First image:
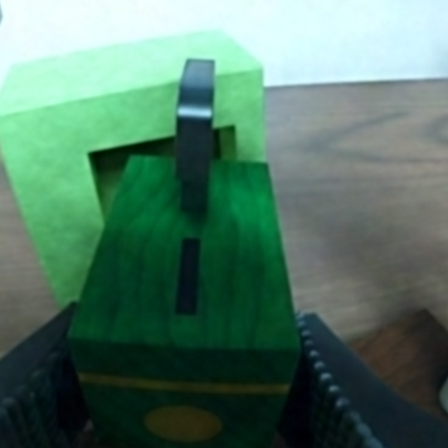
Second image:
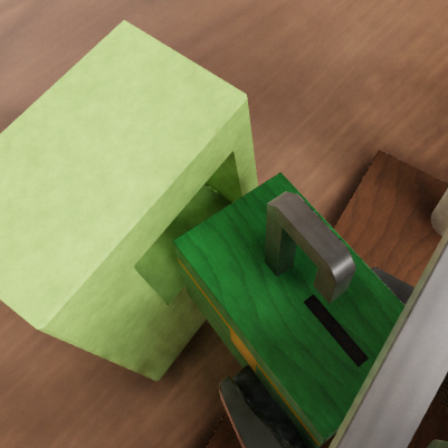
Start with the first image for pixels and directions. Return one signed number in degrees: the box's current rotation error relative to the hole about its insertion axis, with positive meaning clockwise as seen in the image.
7
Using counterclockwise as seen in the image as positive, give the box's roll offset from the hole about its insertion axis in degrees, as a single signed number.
-7
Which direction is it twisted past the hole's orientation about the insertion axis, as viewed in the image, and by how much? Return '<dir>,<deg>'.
clockwise,7
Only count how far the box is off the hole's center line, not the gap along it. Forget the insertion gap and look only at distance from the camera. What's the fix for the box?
Move it toward the camera.
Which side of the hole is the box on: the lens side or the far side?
the far side
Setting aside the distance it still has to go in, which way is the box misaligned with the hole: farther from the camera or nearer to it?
Farther
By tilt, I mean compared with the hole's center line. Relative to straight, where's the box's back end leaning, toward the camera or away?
It's leaning toward the camera.
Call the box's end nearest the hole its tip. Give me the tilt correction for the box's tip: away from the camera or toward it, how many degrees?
Toward the camera, 6°
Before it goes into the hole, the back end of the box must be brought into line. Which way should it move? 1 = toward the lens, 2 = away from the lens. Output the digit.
2
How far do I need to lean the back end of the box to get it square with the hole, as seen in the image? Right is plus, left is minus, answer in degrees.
15°
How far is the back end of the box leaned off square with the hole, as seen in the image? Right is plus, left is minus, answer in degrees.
-15°
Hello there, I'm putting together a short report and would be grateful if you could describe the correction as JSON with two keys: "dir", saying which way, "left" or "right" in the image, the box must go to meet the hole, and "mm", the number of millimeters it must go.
{"dir": "left", "mm": 4.6}
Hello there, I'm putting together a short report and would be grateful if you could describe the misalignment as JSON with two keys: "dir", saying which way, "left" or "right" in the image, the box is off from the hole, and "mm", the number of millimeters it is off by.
{"dir": "right", "mm": 4.6}
